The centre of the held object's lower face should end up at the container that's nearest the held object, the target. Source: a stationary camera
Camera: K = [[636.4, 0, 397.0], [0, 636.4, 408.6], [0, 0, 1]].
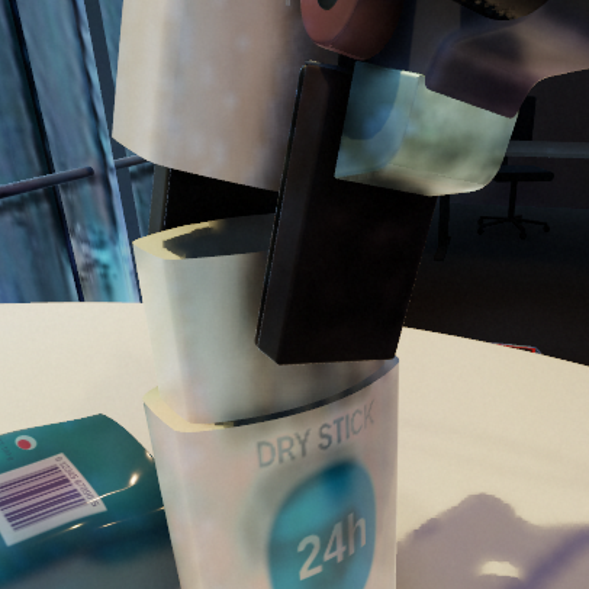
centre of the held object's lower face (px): [275, 174]
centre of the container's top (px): [267, 229]
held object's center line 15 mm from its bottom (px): [295, 69]
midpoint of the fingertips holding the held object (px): [260, 312]
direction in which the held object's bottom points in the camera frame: [-0.27, 0.86, 0.42]
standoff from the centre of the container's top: 8 mm
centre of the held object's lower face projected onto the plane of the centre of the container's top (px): [279, 228]
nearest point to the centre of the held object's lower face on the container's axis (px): [262, 175]
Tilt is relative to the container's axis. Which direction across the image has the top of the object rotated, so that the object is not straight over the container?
Right
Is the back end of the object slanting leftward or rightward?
It slants rightward.
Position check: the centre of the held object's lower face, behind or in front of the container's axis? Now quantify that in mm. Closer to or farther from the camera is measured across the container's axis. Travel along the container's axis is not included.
behind, 1 mm
